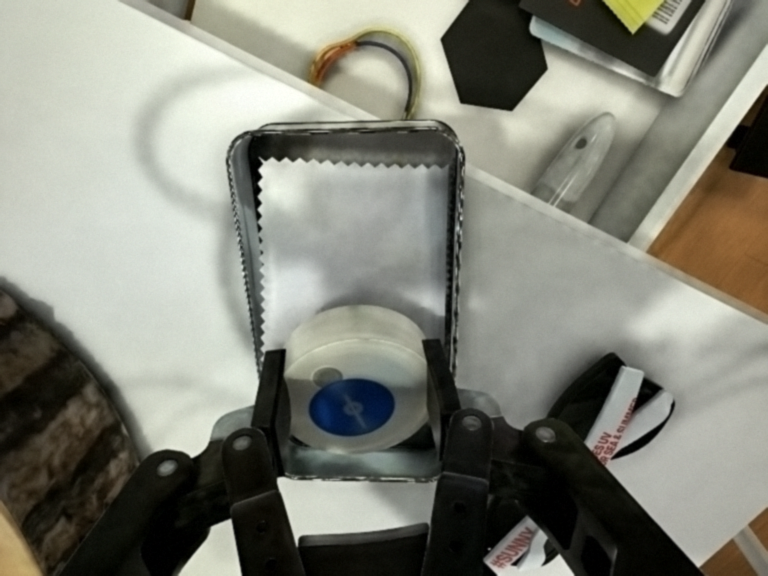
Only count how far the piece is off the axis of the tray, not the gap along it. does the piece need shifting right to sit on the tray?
no
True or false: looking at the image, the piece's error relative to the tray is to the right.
True
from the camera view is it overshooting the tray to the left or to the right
to the right
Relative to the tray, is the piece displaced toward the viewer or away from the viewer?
Away from the viewer
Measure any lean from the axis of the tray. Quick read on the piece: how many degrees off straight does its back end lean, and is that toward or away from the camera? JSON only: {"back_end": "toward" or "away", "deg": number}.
{"back_end": "away", "deg": 7}
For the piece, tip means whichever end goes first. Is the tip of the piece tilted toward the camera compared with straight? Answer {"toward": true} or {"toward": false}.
{"toward": true}
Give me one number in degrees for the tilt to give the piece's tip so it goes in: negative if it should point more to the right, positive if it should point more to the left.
-11°
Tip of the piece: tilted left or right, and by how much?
Left by 11°
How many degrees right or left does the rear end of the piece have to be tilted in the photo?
11° left.
